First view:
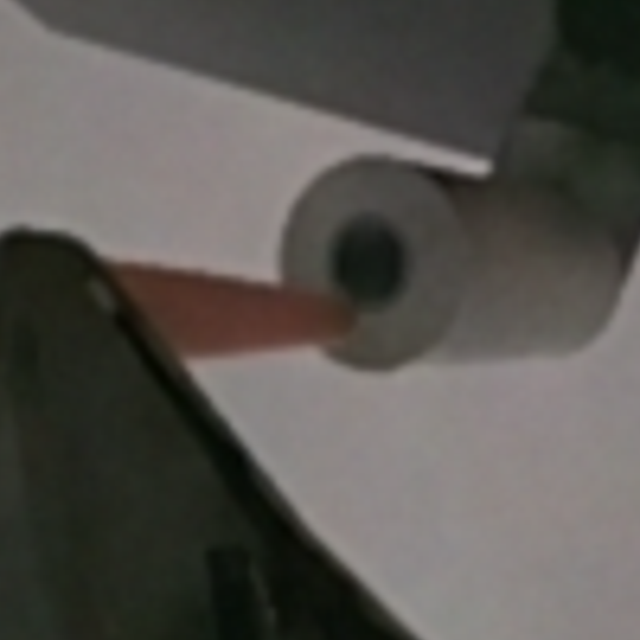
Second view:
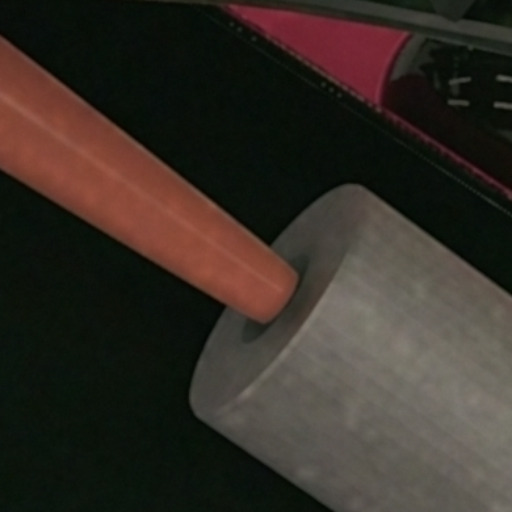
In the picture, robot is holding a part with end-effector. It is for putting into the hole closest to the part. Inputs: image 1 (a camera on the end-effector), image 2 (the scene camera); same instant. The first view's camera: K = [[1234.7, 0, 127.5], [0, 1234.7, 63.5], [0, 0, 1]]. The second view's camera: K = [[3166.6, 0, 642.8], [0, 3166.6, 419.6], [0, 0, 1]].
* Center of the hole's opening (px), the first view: (367, 262)
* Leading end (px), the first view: (341, 319)
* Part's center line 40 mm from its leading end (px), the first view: (156, 315)
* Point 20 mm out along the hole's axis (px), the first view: (287, 257)
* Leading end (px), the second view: (287, 303)
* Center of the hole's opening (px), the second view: (275, 298)
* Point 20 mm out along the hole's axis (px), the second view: (119, 186)
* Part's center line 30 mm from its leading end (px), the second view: (41, 132)
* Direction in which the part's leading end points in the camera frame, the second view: [0.76, 0.54, 0.36]
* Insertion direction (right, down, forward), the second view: [0.75, 0.55, 0.37]
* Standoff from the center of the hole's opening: 1.0 mm
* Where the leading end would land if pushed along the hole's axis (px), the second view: (294, 308)
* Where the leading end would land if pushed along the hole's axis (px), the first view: (345, 319)
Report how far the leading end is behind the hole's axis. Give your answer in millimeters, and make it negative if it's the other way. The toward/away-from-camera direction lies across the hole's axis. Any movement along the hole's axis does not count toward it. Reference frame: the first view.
3.5
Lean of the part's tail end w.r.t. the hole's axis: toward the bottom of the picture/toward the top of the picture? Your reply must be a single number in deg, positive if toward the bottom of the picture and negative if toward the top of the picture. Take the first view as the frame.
-1
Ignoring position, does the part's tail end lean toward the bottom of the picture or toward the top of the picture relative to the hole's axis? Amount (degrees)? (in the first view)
Up, 1 degree
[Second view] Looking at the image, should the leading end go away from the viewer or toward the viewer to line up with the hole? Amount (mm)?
Away, 8.4 mm
